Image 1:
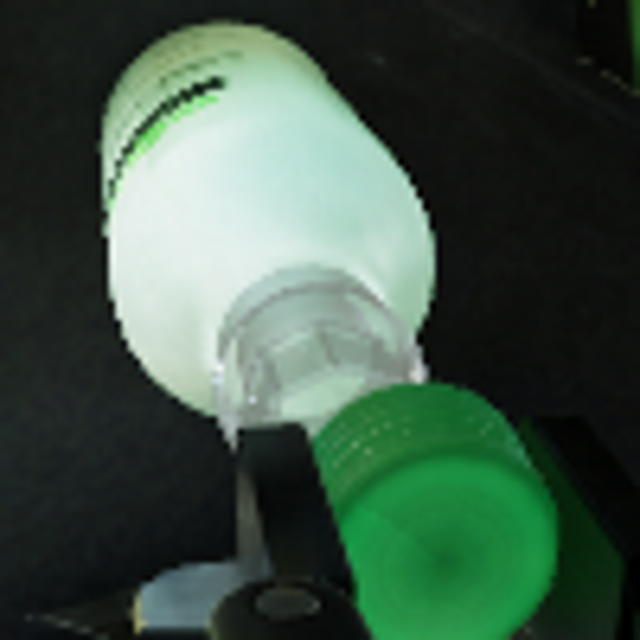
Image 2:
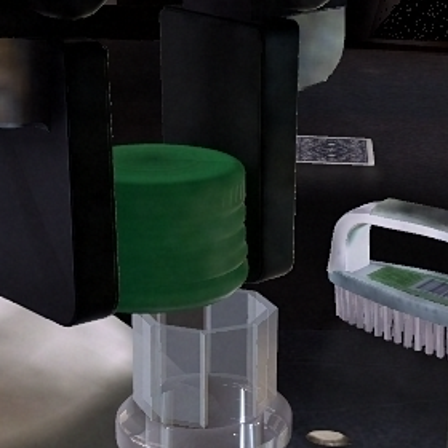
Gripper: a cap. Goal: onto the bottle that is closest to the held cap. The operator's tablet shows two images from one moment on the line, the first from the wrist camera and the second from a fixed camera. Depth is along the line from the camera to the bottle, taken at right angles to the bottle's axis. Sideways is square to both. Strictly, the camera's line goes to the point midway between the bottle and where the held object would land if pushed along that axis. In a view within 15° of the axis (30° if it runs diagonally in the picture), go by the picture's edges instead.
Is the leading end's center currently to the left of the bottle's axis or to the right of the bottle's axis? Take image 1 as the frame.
right
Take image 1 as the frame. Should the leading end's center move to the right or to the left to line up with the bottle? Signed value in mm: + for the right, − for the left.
-4.9
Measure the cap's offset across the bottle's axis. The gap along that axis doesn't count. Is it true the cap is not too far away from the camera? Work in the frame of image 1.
No
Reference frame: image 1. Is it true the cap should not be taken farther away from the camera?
Yes
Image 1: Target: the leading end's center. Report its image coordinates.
(407, 484)
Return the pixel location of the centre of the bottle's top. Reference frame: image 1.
(343, 448)
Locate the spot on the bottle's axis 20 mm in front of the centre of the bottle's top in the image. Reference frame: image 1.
(374, 529)
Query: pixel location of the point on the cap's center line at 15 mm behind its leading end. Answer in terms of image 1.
(436, 549)
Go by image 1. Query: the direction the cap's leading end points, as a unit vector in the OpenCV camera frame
[-0.04, -0.33, 0.94]
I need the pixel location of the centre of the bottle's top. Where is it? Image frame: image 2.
(205, 308)
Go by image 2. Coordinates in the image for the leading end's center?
(155, 286)
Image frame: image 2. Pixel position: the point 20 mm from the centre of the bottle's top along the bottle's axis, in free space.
(205, 173)
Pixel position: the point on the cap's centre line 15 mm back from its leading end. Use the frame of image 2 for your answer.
(152, 182)
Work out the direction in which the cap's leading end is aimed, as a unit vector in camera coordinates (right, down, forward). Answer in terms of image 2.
[-0.06, 0.95, 0.30]
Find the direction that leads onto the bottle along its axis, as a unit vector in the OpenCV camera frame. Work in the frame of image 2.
[-0.07, 0.95, 0.30]
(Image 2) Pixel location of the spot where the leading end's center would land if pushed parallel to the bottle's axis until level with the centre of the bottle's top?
(155, 313)
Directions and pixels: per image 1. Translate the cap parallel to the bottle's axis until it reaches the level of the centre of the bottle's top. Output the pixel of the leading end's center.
(400, 469)
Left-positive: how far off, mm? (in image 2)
6.9 mm
